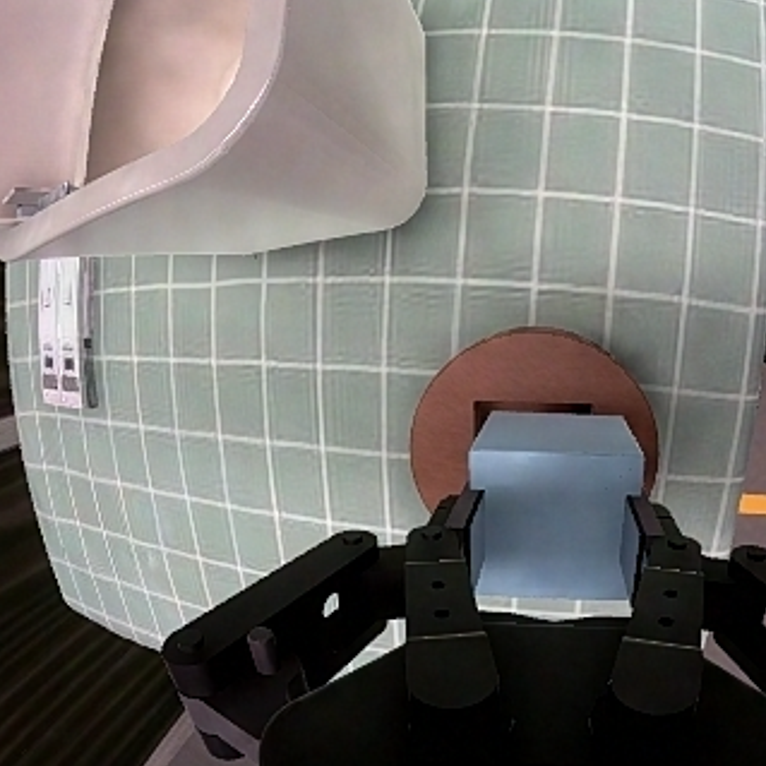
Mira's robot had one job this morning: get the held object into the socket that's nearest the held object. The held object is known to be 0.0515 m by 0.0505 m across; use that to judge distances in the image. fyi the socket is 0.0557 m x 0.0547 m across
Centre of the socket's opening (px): (533,459)
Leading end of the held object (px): (554,474)
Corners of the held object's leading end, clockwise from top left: (491,410), (623,415), (613,532), (491,528)
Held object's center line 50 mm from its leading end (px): (553,529)
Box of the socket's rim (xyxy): [473, 400, 595, 513]
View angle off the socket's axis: 19 degrees
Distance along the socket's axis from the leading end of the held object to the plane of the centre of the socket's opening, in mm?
Hard to tell at this size: roughly 23 to 47 mm. A closer look would settle it.
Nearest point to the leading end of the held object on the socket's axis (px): (529,486)
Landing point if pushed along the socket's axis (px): (554,448)
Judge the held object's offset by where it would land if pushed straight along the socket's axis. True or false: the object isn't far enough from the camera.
True
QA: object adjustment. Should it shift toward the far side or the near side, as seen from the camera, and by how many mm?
Far side, 6 mm
